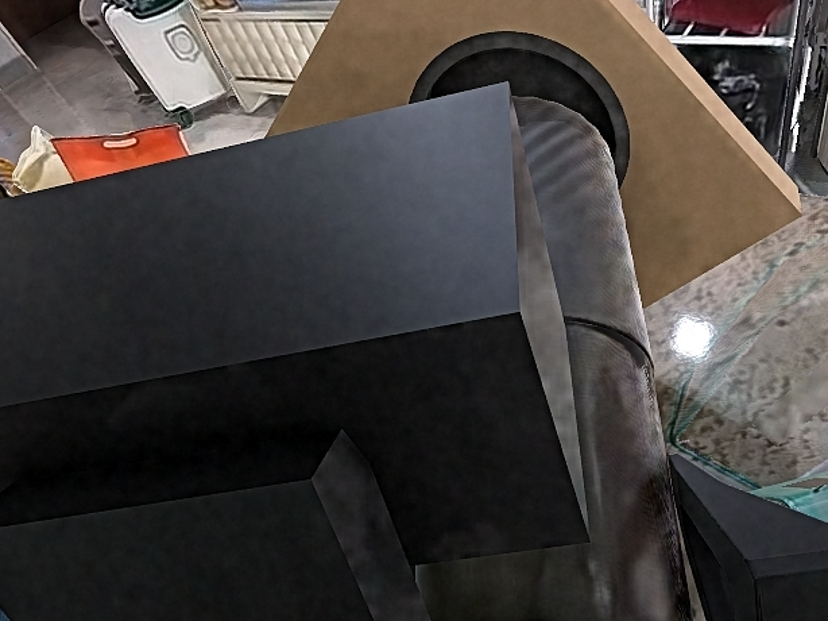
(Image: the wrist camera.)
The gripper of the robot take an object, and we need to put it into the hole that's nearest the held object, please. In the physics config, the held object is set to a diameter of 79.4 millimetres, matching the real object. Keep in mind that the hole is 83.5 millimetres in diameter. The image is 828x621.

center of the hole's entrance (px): (517, 149)
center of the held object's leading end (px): (514, 188)
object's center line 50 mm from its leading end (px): (522, 284)
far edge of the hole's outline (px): (497, 224)
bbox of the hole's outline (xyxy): [421, 48, 615, 228]
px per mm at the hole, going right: 2.4
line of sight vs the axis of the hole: 34°
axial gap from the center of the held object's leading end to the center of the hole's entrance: 27.8 mm
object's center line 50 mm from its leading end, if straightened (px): (491, 276)
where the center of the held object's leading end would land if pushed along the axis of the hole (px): (524, 147)
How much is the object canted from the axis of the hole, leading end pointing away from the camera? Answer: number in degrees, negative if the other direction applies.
-1
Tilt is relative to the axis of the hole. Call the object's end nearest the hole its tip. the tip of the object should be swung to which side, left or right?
right
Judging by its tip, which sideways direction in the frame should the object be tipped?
Right
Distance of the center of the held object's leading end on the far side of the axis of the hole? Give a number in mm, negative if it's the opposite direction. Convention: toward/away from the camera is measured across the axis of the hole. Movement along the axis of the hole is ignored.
-2.0
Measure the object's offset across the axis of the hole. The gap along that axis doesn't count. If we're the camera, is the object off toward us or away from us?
toward us
